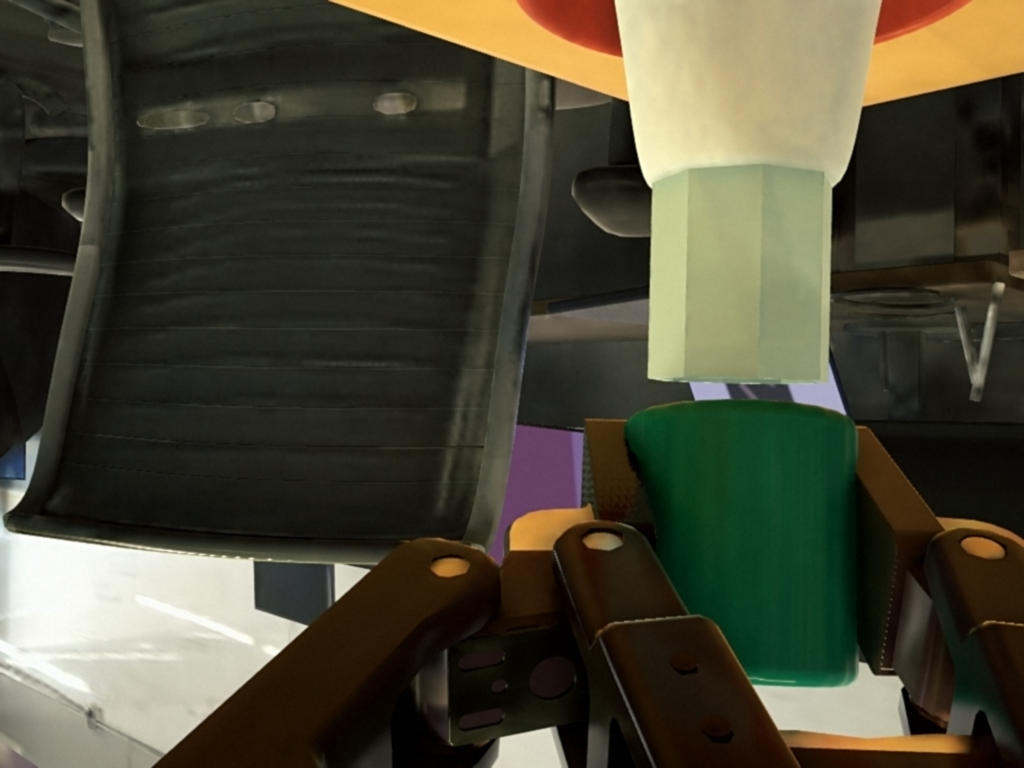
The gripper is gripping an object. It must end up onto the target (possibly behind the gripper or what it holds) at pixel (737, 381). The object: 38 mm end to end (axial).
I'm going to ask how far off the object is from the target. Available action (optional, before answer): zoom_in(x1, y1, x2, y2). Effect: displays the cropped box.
zoom_in(540, 358, 950, 768)
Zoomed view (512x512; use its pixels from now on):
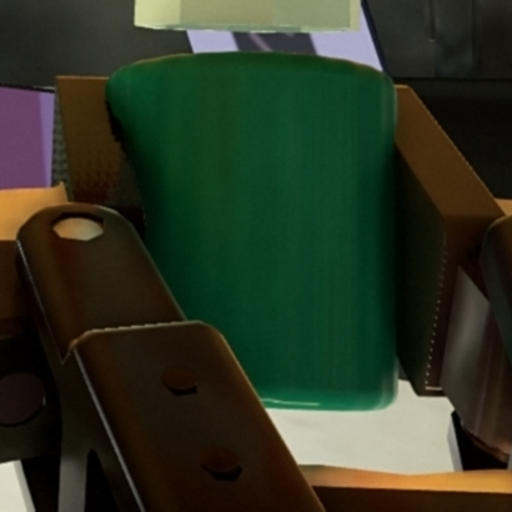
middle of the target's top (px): (246, 28)
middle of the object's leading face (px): (247, 77)
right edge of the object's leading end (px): (394, 79)
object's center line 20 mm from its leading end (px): (247, 242)
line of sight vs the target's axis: 88°
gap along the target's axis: 6 mm
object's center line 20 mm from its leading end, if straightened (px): (244, 241)
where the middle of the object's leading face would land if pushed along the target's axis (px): (248, 25)
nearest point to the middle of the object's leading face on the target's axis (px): (246, 77)
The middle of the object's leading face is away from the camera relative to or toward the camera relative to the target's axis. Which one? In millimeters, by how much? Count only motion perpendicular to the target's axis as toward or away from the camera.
Can't tell exactly from this view: probably between 14 mm toward and 6 mm away. I'd look again from closer, or from another side.
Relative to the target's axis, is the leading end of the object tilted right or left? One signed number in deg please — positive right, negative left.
-1
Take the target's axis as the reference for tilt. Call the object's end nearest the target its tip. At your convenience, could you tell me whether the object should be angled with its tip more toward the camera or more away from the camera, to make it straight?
Toward
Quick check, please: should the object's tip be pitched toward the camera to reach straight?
Yes
